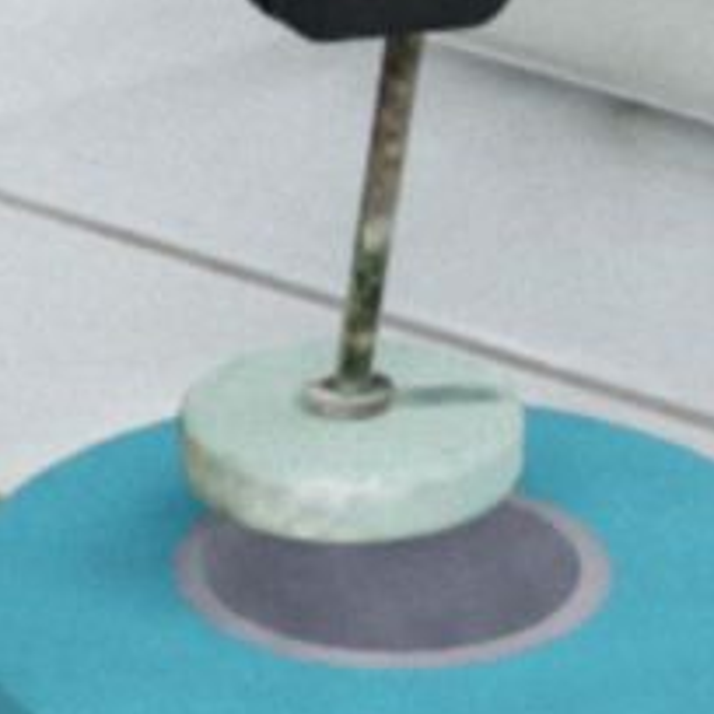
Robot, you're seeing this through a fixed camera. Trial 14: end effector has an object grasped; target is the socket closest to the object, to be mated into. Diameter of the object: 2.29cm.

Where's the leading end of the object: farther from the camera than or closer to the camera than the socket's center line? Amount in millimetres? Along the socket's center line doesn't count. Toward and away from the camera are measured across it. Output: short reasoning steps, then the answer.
Bottom at [349, 465], socket at [389, 561]
Gap along the axis ≈ 5.4 mm
Pushed straight in, it lands at [348, 538]
Its miss has a component of 22.4 px farther from the camera
Scale that way ≈ 6.63 px/mm
Offset = 22.4 / 6.63 = 3.4 mm
Final answer: farther, 3.4 mm

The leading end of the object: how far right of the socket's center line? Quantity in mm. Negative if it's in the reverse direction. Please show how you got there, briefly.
Bottom at [349, 465], socket at [389, 561]
Gap along the axis ≈ 5.4 mm
Pushed straight in, it lands at [348, 538]
Its miss has a component of 40.9 px left
Scale that way ≈ 14.86 px/mm
Offset = 40.9 / 14.86 = 2.8 mm
Final answer: -2.8
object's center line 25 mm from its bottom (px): [349, 110]
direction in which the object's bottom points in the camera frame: [0.06, 0.89, 0.46]
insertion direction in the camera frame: [0.05, 0.90, 0.43]
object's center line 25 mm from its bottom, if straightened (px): [352, 106]
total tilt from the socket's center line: 2°
